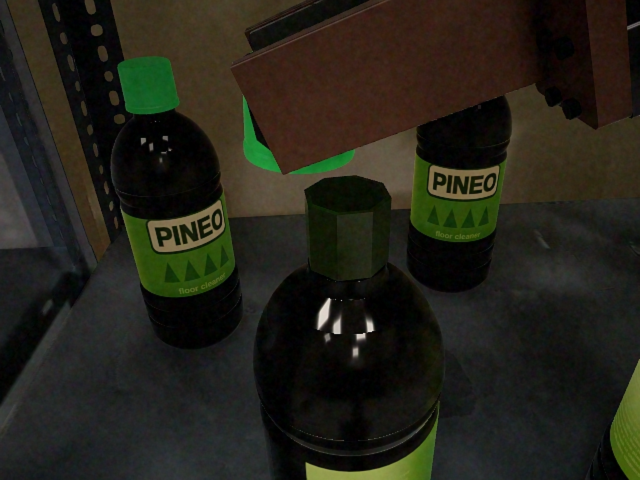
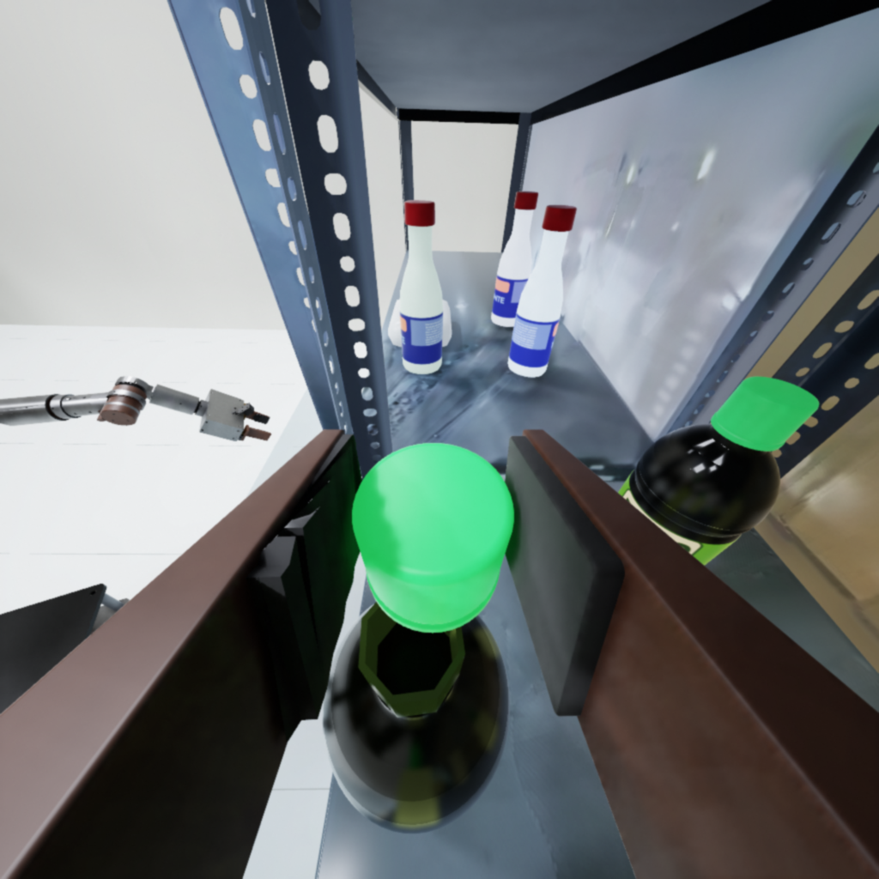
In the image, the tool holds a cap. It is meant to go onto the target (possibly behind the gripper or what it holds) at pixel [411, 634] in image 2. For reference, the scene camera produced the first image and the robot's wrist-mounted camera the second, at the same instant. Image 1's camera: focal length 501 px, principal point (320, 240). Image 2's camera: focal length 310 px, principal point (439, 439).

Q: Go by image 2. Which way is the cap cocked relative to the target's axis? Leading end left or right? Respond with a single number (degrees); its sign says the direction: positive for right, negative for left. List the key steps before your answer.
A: Leading end at (433, 558)
20 mm back along its center line: (433, 513)
If it were straight, that would be at (434, 507)
The difference has a component of 1.2 px left
At about 5.31 px/mm, that's 1.2 / 5.31 = 0.2 mm
Its upper end leans asin(0.2 / 20) = 1° that way, so its leading end points right
Final answer: 1
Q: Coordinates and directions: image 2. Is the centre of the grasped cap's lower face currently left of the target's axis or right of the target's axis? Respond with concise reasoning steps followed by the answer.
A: Leading end at (433, 558), target at (411, 634)
Gap along the axis ≈ 11.4 mm
Pushed straight on, it lands at (432, 579)
Its miss has a component of 22.9 px right
Scale that way ≈ 4.13 px/mm
Offset = 22.9 / 4.13 = 5.5 mm
Final answer: right
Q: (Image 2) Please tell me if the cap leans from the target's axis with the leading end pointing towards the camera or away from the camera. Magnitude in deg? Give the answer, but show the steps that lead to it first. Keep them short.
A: If it were straight, the cap would be seen about 27° from end-on
It's seen about 23° from end-on
Its upper end leans 27 - 23 = 4° towards the camera, so its leading end points away from the camera
Final answer: away, 4°
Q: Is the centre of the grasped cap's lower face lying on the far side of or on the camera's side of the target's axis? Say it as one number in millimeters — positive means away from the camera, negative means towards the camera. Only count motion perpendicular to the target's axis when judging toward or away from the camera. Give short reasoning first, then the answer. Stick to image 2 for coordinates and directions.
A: Image 2: leading end at (433, 558), target at (411, 634)
Image 1: leading end at (299, 151), target at (346, 193)
Let g be the gap along the axis, d the offset away from image 2's camera, and s the offset to the right in image 2
s ≈ 5.5 mm
In image 2 it looks 14.0 mm out along the axis: 0.27 g + 0.96 d - 0.12 s = 14.0
In image 1 it looks 11.8 mm out along the axis: 0.89 g - 0.07 d + 0.45 s = 11.8
Solving: g = 11.4 mm, d = 12.1 mm
Final answer: 12.1
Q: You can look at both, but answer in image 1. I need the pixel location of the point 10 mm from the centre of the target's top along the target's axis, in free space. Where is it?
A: (346, 160)
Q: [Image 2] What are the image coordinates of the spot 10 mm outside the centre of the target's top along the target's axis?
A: (409, 619)
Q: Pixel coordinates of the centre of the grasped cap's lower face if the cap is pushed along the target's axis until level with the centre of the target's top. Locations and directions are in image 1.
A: (301, 188)
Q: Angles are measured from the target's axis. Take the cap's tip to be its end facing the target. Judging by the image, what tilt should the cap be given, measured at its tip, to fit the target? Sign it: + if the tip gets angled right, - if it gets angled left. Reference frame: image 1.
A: 3°
